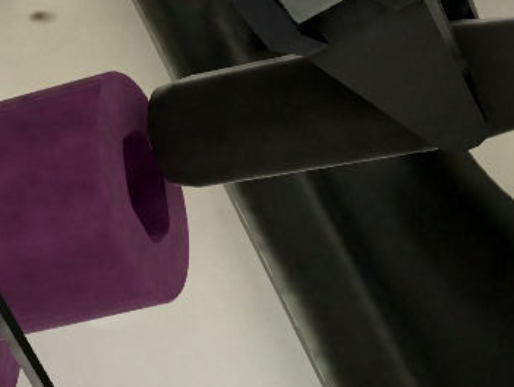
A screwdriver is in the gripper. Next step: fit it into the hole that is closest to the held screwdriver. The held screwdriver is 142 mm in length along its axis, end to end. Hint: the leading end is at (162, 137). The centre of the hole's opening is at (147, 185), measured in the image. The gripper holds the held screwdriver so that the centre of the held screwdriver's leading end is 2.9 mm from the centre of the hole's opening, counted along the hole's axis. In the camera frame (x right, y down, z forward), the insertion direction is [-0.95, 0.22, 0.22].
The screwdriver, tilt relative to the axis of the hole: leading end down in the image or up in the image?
Up
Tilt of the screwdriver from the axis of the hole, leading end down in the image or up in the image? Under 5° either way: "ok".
ok
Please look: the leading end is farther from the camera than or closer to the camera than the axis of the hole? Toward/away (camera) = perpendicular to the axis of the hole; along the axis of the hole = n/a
Farther
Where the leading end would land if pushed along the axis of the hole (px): (145, 141)
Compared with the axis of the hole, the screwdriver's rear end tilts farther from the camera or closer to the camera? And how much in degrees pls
Closer, 7.1°
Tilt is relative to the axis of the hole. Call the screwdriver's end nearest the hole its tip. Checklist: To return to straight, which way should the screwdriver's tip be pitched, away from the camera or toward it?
The tip should be pitched 7.1° toward the camera.
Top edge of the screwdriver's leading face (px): (152, 88)
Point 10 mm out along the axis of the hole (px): (205, 171)
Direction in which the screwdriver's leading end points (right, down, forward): [-0.93, 0.14, 0.33]
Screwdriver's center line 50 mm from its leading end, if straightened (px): (463, 60)
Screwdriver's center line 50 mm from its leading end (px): (464, 81)
